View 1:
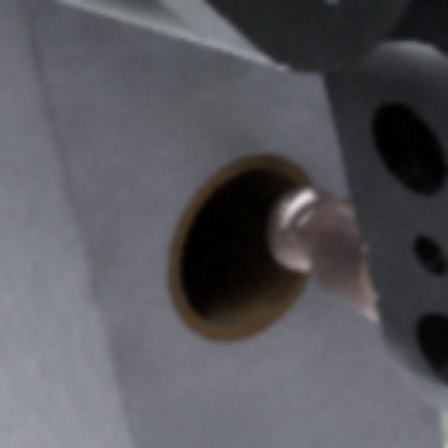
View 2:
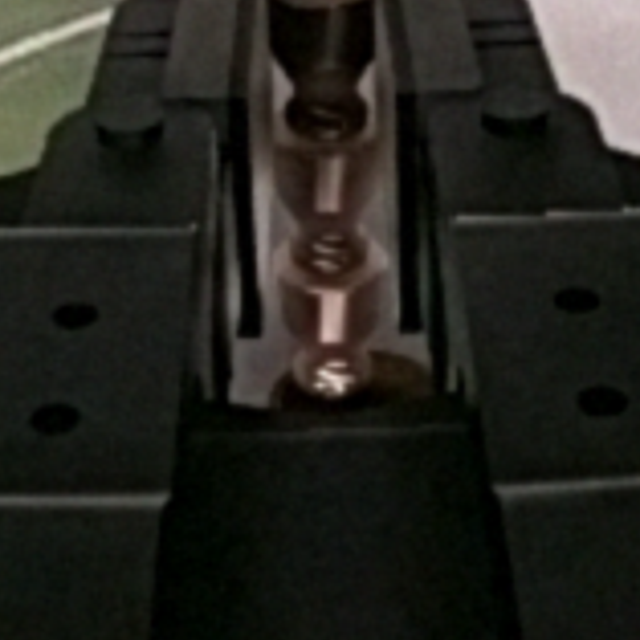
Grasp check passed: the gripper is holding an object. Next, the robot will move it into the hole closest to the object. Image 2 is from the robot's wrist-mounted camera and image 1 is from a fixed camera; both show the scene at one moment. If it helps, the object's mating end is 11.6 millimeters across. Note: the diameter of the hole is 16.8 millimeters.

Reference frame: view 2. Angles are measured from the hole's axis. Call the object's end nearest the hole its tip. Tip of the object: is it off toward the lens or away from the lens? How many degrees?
Away from the lens, 3°
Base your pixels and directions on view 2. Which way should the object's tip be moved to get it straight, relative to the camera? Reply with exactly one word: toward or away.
toward
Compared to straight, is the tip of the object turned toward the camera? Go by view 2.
No
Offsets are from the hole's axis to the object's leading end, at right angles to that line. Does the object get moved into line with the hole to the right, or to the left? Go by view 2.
right
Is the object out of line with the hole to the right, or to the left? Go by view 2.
left
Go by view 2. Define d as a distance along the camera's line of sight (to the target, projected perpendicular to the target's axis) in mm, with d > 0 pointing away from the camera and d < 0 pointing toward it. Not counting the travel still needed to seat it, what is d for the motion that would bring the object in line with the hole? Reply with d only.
3
